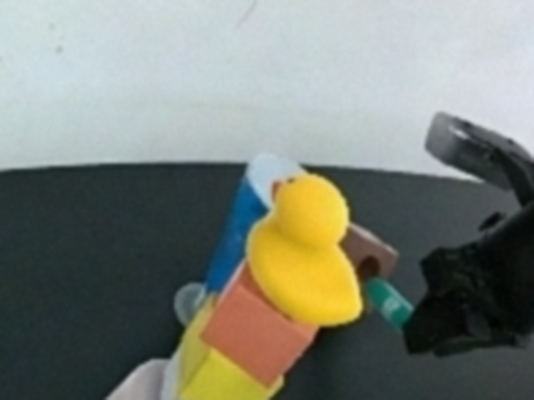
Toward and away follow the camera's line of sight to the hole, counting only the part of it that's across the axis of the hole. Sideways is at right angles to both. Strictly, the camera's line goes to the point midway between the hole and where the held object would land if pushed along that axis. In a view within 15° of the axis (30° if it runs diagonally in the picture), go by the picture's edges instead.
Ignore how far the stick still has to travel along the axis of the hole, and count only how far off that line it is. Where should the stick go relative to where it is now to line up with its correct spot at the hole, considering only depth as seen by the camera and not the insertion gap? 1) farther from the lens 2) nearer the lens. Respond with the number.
2
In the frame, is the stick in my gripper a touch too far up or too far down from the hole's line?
down
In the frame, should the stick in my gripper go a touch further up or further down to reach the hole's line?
up
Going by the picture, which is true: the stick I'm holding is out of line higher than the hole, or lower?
lower
